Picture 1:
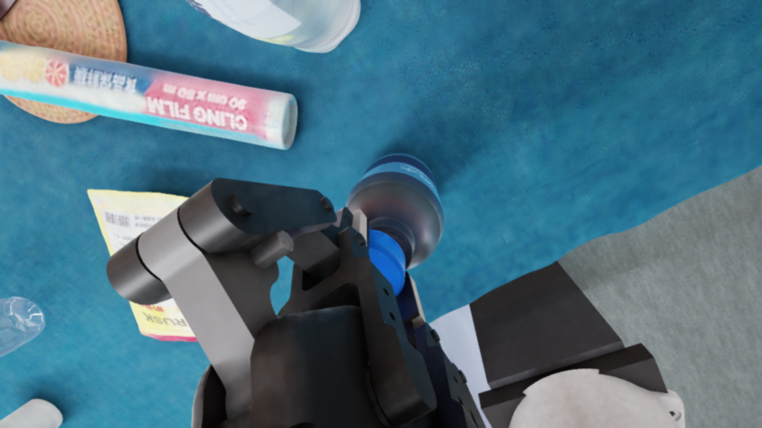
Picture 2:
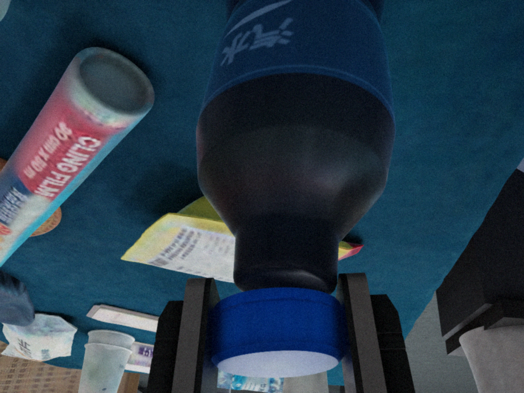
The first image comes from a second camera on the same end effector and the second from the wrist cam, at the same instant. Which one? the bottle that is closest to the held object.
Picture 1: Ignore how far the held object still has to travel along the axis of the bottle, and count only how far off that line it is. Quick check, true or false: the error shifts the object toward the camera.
False
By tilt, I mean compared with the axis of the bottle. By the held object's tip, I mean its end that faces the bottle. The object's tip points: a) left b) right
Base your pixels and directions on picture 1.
a
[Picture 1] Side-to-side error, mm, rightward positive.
-5.6 mm
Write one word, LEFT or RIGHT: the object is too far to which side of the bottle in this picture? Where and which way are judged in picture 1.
LEFT
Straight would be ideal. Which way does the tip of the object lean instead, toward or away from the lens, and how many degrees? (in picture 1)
Toward the lens, 3°
